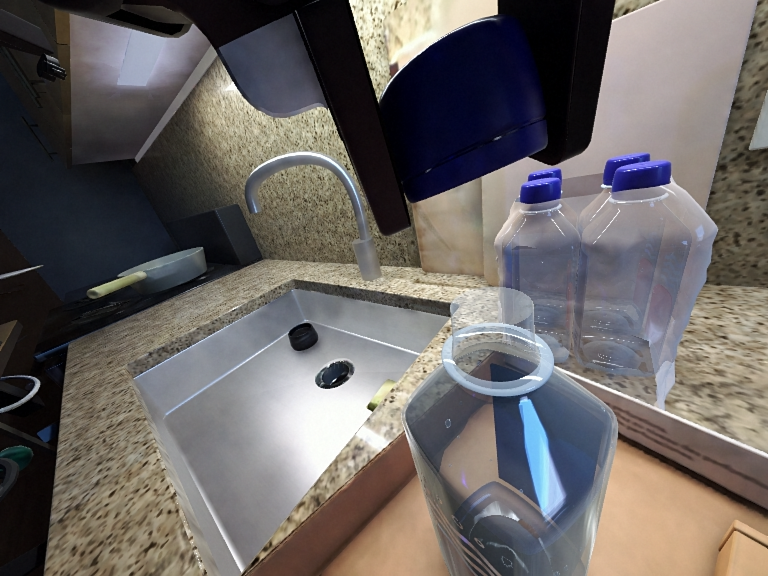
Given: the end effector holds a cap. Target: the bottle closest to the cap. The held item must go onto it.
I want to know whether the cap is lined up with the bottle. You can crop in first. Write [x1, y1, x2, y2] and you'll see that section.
[260, 0, 690, 430]
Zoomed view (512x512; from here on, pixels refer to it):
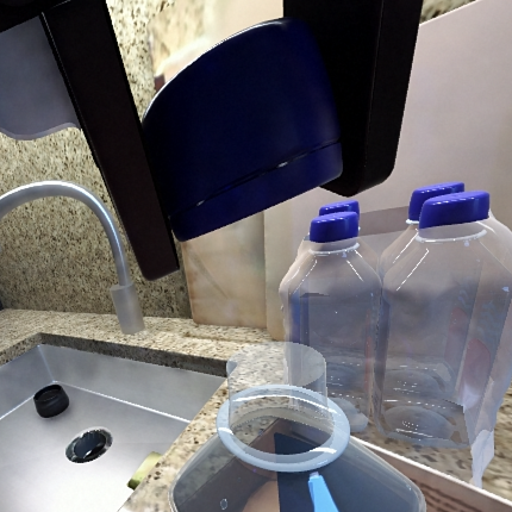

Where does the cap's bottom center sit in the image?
(252, 211)

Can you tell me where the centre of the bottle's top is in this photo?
(273, 362)

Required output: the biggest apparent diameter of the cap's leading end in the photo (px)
180 px

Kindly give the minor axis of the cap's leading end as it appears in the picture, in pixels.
6 px

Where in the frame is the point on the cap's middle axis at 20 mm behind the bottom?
(218, 96)

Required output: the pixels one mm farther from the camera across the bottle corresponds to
2.1

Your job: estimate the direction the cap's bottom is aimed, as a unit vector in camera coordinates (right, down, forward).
[0.38, 0.88, 0.28]

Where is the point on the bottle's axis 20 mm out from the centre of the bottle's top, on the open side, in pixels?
(268, 285)

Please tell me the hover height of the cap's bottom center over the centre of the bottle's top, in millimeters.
36.3 mm

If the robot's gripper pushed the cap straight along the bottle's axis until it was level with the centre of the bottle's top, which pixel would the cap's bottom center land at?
(265, 372)

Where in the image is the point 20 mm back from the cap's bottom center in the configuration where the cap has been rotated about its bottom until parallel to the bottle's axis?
(241, 82)

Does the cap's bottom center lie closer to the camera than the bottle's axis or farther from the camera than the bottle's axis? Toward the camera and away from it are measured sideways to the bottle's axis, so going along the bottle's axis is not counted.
Closer

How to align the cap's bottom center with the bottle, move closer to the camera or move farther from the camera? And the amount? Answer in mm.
Farther, 4.2 mm

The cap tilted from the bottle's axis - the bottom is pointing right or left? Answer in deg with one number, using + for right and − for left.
11

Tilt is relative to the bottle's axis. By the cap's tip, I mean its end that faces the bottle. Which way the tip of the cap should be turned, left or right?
It should be turned to the left.

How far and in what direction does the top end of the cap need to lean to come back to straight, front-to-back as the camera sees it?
4° toward the camera

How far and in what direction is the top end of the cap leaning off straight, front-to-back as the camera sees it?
4° away from the camera
